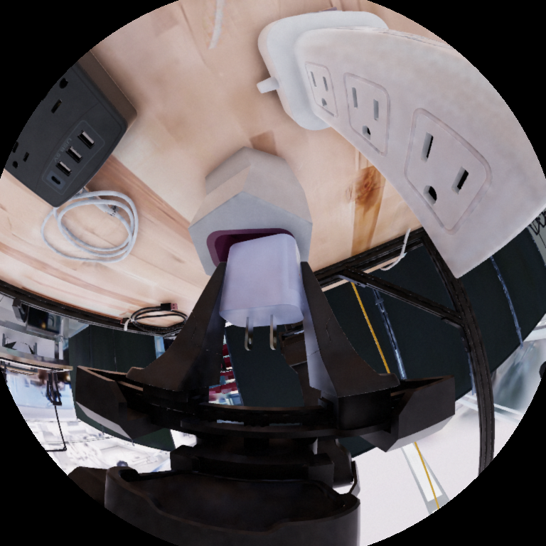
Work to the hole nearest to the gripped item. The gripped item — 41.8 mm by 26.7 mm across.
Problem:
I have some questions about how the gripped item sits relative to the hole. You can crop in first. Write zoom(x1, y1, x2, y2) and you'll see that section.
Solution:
zoom(130, 160, 360, 390)
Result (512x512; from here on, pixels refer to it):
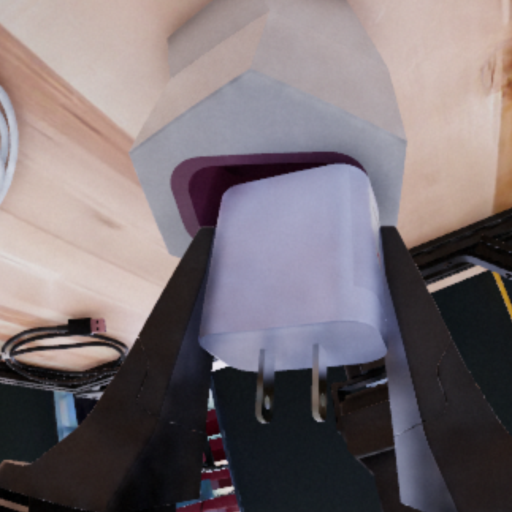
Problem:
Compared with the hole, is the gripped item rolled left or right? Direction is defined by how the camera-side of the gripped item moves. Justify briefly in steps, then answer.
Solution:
Across its leading end, its midline runs from (232, 218) to (373, 191)
Matched to the hole, that would run from (226, 207) to (374, 204)
So it's rolled about 15° left
Answer: Left
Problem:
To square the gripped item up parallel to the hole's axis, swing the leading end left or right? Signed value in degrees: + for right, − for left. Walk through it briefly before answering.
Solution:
Leading end at (299, 205)
50 mm back along its center line: (292, 380)
If it were straight, that would be at (290, 370)
The difference has a component of 3.7 px right
At about 4.64 px/mm, that's 3.7 / 4.64 = 0.8 mm
Its back end leans asin(0.8 / 50) = 1° that way, so its leading end points left
Answer: 1
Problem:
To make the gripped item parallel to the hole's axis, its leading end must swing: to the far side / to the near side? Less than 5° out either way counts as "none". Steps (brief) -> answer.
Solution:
Leading end at (299, 205)
50 mm back along its center line: (292, 380)
If it were straight, that would be at (290, 370)
The difference has a component of 11.7 px to the far side
At about 1.92 px/mm, that's 11.7 / 1.92 = 6.1 mm
Its back end leans asin(6.1 / 50) = 7° that way, so its leading end points to the near side
Answer: Far side
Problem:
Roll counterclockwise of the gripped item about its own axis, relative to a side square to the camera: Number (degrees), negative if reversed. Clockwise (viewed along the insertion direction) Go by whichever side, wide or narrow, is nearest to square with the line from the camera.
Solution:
21
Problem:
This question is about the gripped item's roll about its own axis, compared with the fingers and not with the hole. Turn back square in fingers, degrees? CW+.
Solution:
+16°
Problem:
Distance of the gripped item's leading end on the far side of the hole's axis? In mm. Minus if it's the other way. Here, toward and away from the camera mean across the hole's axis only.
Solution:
-3.3
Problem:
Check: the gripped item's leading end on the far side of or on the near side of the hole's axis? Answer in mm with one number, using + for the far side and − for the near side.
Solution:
-3.3
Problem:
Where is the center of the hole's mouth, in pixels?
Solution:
(269, 205)
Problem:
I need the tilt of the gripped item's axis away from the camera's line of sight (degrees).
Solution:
50°
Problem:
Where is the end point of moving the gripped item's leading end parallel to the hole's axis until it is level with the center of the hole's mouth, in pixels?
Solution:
(300, 200)
